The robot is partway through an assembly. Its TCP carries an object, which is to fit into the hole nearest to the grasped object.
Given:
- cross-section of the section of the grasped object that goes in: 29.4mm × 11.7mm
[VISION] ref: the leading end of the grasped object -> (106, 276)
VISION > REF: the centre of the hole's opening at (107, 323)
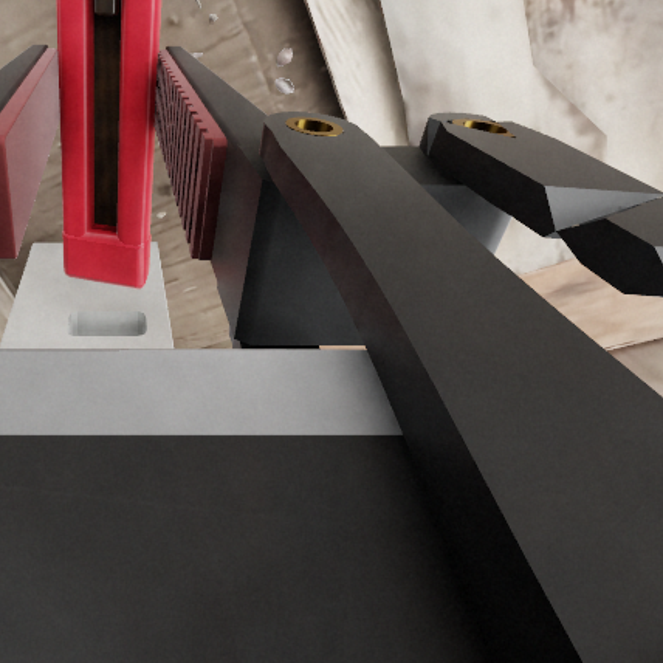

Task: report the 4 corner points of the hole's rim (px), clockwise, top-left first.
(69, 311), (145, 311), (147, 335), (65, 336)

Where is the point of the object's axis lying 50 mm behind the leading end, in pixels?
(107, 141)

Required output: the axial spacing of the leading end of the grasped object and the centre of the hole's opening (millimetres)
25.6 mm

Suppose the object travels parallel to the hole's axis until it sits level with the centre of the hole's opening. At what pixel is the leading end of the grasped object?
(107, 332)

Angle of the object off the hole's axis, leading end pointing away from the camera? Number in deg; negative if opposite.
-1.7

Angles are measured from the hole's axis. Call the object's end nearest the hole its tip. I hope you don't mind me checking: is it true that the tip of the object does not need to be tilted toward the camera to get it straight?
Yes

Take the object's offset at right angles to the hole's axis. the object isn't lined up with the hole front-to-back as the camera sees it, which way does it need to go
back, away from the camera

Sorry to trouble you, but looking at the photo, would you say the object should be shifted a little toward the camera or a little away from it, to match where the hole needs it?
away

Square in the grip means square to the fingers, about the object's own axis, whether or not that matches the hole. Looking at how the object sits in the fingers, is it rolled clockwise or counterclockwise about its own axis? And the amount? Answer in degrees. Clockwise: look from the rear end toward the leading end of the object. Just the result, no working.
clockwise, 15.9°

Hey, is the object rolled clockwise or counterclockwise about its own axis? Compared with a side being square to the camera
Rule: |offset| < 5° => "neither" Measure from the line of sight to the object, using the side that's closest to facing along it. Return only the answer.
clockwise

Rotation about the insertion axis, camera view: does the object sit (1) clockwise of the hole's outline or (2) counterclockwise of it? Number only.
1

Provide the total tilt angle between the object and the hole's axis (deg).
2.4°
